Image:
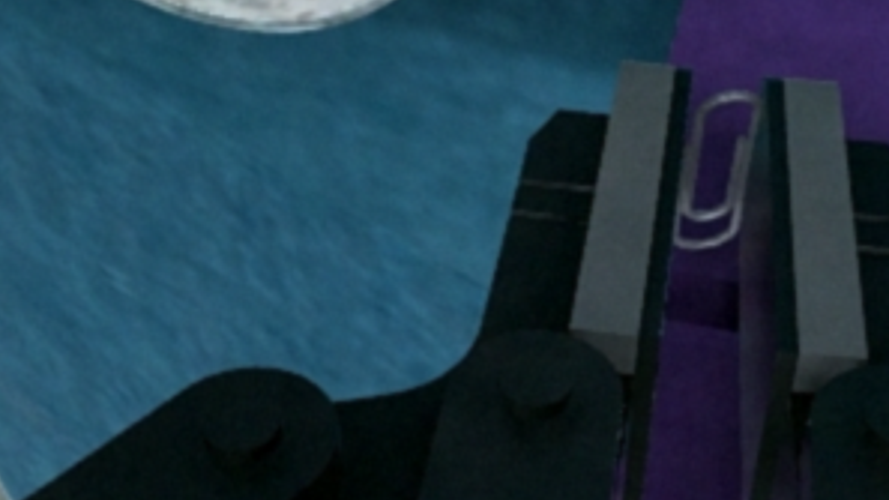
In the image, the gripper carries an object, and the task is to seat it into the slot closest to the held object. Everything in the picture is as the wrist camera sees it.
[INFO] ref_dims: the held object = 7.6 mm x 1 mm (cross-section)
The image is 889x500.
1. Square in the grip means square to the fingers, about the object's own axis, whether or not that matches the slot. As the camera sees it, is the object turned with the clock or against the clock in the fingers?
against

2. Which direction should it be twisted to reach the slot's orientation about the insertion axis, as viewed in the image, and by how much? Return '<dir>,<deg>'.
clockwise,20

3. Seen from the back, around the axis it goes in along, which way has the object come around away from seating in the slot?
Counterclockwise

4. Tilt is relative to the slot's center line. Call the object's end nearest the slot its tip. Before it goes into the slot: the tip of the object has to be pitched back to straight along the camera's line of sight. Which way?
Toward the lens

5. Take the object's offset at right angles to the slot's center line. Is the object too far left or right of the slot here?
left

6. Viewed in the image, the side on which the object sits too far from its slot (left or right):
Left

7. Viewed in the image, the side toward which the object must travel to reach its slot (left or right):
Right

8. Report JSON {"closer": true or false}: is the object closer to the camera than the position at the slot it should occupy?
{"closer": false}

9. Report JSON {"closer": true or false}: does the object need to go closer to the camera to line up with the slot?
{"closer": true}
